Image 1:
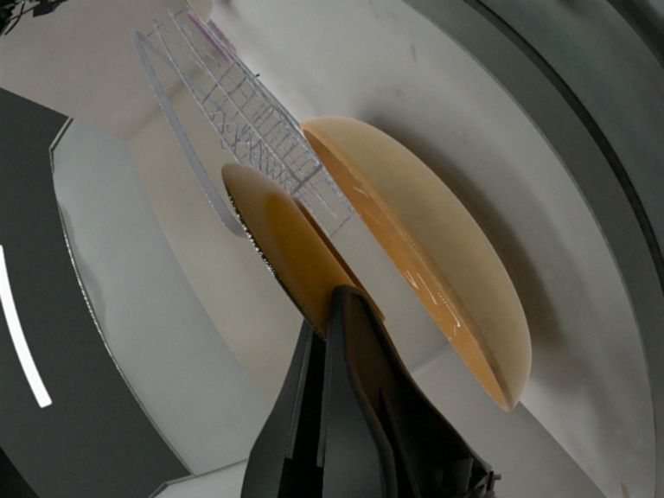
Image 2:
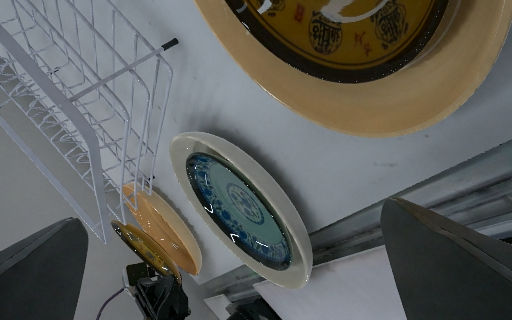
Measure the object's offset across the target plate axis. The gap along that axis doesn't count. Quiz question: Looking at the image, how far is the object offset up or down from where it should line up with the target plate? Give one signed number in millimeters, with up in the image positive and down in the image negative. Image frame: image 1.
+26.0 mm

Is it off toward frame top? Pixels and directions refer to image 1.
Yes

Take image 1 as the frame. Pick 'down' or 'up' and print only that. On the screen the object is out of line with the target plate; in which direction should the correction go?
down

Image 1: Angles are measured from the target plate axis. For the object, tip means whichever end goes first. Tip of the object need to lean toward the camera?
Yes

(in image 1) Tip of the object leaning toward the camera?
No

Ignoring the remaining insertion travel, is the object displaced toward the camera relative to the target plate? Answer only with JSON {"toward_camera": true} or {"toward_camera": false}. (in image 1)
{"toward_camera": true}

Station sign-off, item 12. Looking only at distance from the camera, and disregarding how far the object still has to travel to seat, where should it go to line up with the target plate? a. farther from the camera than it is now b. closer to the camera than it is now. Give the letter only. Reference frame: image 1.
a
